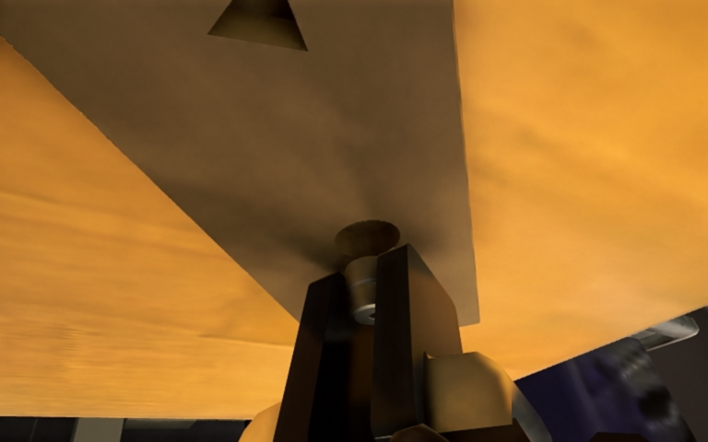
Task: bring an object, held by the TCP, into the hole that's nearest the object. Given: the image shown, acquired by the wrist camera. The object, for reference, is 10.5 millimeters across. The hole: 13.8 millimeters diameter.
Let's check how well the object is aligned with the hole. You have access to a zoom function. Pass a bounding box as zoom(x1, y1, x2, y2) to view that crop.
zoom(270, 170, 430, 330)
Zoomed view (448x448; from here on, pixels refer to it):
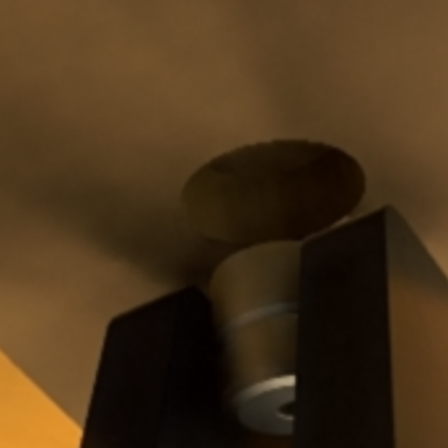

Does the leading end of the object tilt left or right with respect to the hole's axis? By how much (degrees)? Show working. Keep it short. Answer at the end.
Leading end at (279,275)
10 mm back along its center line: (295,397)
If it were straight, that would be at (297,398)
The difference has a component of 1.9 px left
At about 14.15 px/mm, that's 1.9 / 14.15 = 0.1 mm
Its tail end leans asin(0.1 / 10) = 1° that way, so its leading end points right
=> 1° right

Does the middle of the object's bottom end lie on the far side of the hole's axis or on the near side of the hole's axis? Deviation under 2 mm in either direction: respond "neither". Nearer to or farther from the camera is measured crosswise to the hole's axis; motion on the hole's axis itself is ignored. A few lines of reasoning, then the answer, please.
Leading end at (279,275), hole at (273,195)
Gap along the axis ≈ 3.9 mm
Pushed straight in, it lands at (272,230)
Its miss has a component of 35.0 px to the far side
Scale that way ≈ 6.98 px/mm
Offset = 35.0 / 6.98 = 5.0 mm
=> Far side
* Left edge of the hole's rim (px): (180,208)
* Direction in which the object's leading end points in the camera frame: [-0.09, -0.80, 0.59]
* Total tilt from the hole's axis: 1°
